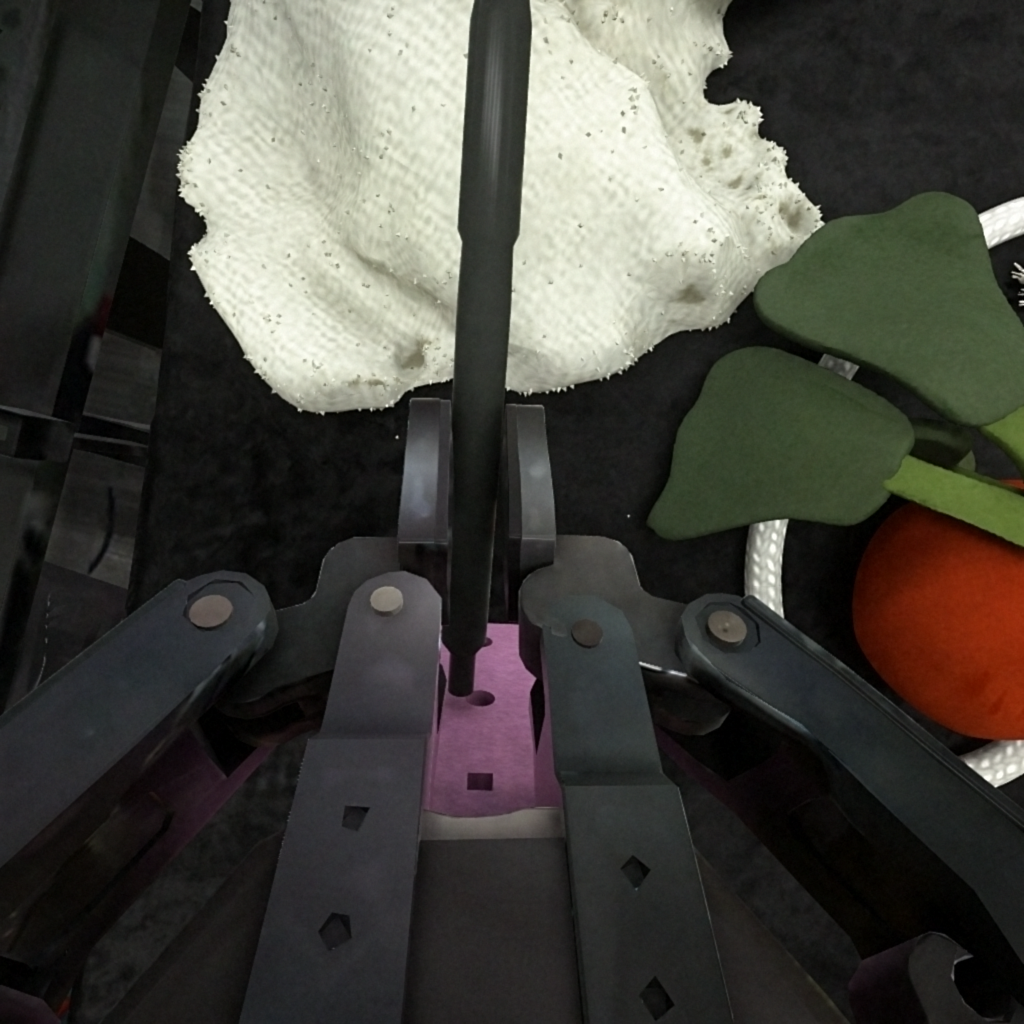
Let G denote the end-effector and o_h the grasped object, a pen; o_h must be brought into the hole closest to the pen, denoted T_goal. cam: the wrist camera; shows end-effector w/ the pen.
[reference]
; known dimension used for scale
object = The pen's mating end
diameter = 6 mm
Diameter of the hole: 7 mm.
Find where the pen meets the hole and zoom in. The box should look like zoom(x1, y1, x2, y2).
zoom(340, 580, 540, 780)
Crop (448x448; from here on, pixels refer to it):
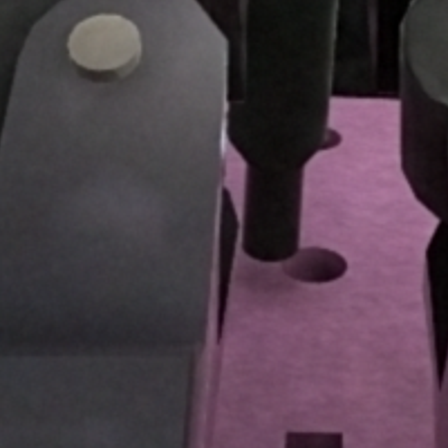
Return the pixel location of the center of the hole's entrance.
(314, 264)
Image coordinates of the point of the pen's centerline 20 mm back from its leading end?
(280, 71)
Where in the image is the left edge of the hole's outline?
(280, 263)
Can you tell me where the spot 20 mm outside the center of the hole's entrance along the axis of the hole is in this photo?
(325, 89)
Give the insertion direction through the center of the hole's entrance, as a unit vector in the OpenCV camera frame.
[-0.07, 0.96, 0.26]
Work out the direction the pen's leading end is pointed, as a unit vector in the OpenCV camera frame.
[-0.08, 0.93, 0.35]
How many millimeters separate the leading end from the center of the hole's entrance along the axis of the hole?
4.1 mm
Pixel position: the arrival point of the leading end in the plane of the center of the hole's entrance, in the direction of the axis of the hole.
(268, 279)
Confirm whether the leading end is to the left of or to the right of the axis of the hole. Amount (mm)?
left, 4.7 mm
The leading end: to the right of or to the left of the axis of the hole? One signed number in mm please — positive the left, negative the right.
+4.7
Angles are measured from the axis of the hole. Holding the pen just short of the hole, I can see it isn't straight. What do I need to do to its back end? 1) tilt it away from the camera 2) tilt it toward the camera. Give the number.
1
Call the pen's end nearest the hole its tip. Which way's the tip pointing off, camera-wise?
Away from the camera.
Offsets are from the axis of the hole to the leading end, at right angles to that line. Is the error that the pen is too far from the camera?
No
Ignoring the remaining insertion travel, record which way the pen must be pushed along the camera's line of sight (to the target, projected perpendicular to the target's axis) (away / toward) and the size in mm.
Away, 3.2 mm
